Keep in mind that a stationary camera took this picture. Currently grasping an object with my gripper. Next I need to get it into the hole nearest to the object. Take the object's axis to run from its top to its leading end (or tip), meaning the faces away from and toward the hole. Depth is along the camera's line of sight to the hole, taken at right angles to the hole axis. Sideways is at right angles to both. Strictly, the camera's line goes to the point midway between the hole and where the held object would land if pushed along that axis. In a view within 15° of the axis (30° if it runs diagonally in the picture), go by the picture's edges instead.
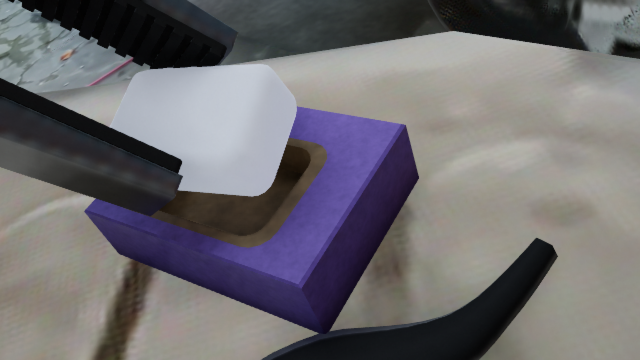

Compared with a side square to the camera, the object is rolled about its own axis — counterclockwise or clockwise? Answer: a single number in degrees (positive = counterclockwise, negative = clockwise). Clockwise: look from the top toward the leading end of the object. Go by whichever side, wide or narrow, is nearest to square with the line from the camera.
31

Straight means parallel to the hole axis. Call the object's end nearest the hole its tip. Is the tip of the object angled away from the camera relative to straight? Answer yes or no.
yes

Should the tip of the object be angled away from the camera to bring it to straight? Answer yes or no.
no

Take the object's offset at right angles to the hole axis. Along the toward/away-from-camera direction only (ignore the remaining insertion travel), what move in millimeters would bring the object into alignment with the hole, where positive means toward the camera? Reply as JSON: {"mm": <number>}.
{"mm": 2}

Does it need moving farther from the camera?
No.

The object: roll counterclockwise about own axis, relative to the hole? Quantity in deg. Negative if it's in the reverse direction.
9

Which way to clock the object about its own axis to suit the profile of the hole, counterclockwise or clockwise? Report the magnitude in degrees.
clockwise, 9 degrees

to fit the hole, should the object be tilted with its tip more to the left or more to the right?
left

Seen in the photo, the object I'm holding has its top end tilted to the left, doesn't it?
Yes

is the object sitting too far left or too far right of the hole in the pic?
too far right

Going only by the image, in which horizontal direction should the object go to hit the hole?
Leftward
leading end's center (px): (217, 146)
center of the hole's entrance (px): (218, 175)
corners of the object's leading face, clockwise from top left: (172, 101), (304, 101), (271, 200), (135, 189)
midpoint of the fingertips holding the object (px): (183, 120)
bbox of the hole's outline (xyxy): [123, 124, 319, 241]
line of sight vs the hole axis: 51 degrees
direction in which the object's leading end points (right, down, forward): [0.42, 0.46, 0.78]
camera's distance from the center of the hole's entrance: 15.1 cm
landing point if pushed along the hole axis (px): (226, 164)
